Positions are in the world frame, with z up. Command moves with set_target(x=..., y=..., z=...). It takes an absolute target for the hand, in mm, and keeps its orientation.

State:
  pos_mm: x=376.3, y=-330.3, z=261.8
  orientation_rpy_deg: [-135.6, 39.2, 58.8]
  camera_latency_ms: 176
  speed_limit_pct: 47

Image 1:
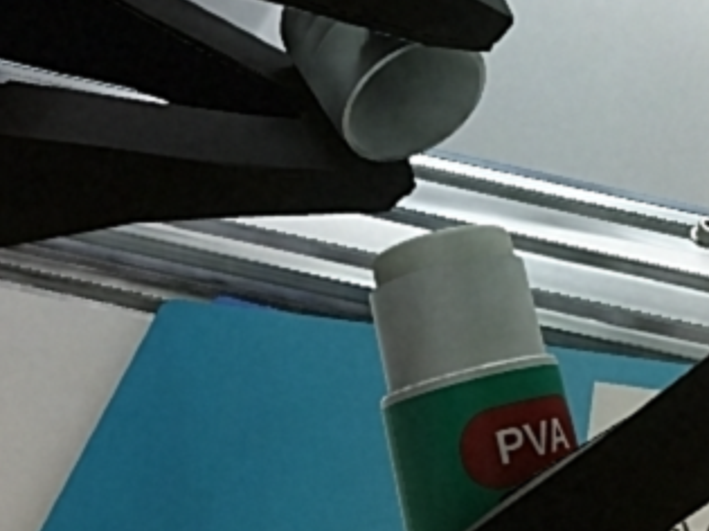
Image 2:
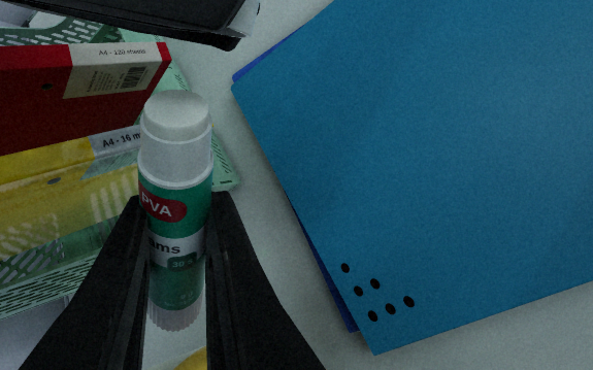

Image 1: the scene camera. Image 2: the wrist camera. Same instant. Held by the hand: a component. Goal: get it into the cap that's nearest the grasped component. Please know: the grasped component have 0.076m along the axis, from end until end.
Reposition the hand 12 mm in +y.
set_target(x=376.3, y=-318.3, z=261.8)
